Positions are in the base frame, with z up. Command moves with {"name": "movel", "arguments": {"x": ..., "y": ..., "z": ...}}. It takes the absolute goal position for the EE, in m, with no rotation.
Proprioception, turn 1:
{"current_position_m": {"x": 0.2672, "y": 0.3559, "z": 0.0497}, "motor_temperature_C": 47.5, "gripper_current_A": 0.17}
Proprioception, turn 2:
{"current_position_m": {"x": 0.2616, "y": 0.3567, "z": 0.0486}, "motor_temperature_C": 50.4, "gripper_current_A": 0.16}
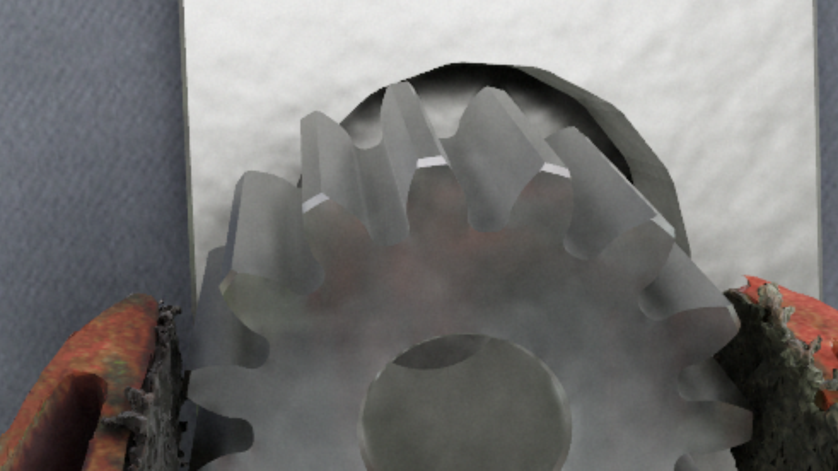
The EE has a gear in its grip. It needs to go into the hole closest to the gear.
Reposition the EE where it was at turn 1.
{"name": "movel", "arguments": {"x": 0.2672, "y": 0.3559, "z": 0.0497}}

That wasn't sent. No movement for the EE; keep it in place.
{"name": "movel", "arguments": {"x": 0.2616, "y": 0.3567, "z": 0.0486}}
